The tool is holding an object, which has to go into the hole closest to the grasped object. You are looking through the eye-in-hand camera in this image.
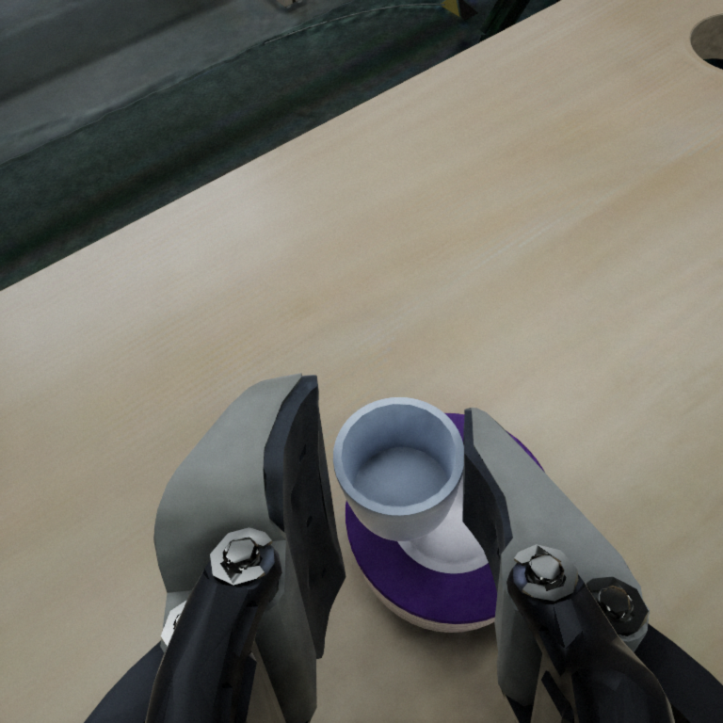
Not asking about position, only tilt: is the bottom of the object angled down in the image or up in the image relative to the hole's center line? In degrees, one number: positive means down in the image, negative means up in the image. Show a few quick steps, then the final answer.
Bottom at (401, 494)
20 mm back along its center line: (398, 458)
If it were straight, that would be at (399, 468)
The difference has a component of 11.1 px up in the image
At about 4.28 px/mm, that's 11.1 / 4.28 = 2.6 mm
Its back end leans asin(2.6 / 20) = 7° that way, so its bottom points down in the image
Final answer: 7

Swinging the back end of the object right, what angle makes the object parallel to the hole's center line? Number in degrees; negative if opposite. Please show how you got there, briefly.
Bottom at (401, 494)
20 mm back along its center line: (398, 458)
If it were straight, that would be at (399, 468)
The difference has a component of 0.5 px left
At about 4.47 px/mm, that's 0.5 / 4.47 = 0.1 mm
Its back end leans asin(0.1 / 20) = 0° that way
Final answer: 0

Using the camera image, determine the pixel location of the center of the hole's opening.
(449, 508)

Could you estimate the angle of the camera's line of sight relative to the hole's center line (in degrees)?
15 degrees

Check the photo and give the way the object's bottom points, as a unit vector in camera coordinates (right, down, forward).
[0.09, 0.59, 0.80]

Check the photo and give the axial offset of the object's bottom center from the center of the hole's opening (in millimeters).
15.5 mm

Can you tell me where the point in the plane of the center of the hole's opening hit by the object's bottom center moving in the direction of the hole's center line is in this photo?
(402, 510)
